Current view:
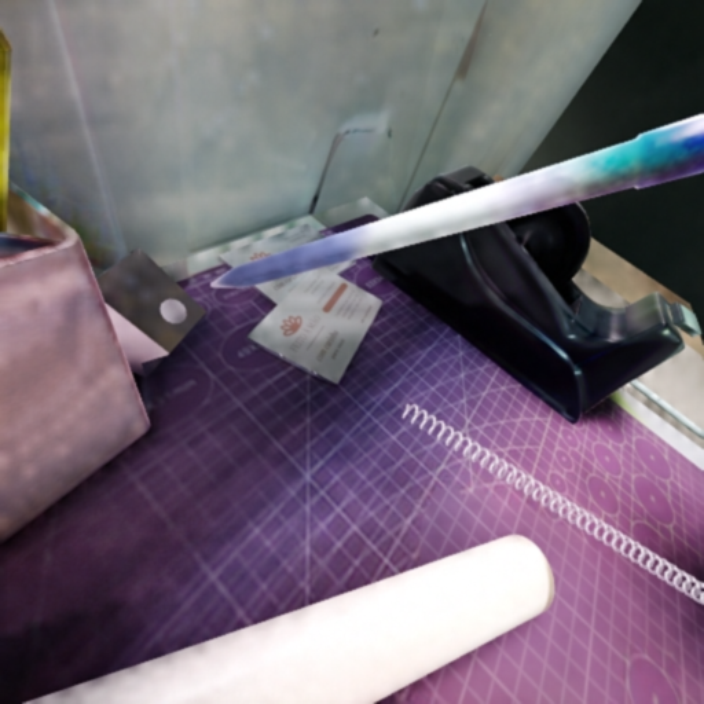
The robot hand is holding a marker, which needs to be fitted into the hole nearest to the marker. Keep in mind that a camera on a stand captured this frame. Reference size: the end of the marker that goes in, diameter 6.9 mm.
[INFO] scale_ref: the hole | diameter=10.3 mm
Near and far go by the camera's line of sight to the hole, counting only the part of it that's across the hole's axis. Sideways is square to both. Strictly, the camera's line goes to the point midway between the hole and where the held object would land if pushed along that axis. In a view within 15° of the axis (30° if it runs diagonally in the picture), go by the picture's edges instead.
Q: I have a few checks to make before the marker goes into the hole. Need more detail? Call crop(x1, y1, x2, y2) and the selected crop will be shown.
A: crop(90, 180, 270, 360)
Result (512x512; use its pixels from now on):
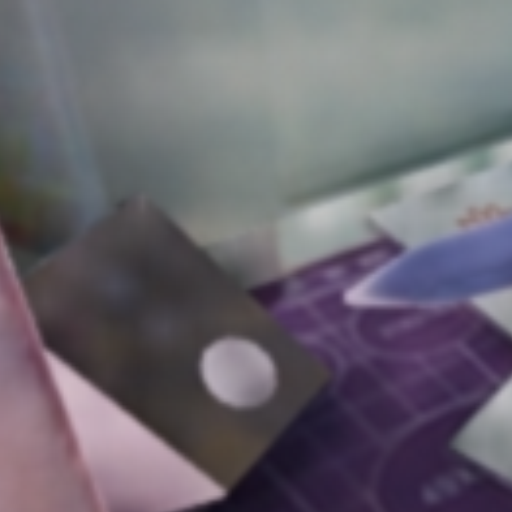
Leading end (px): [349, 298]
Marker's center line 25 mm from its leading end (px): [497, 256]
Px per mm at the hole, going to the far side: 6.5
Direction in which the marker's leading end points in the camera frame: [-0.86, 0.07, 0.51]
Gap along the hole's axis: 34.9 mm
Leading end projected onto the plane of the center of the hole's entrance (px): [215, 366]
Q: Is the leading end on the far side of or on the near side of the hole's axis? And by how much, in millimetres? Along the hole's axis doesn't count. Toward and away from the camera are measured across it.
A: Near side, 2.5 mm
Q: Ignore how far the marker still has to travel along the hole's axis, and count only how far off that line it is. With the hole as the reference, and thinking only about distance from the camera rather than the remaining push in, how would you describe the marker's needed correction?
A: Further from the camera
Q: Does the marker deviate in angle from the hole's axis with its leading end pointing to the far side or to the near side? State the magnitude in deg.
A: Near side, 1°
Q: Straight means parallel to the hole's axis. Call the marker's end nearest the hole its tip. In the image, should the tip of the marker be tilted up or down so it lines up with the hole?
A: down
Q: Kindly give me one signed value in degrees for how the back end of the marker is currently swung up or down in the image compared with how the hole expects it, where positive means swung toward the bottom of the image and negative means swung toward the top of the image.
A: +6°
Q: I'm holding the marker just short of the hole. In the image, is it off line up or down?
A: up
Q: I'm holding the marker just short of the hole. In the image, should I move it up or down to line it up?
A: down
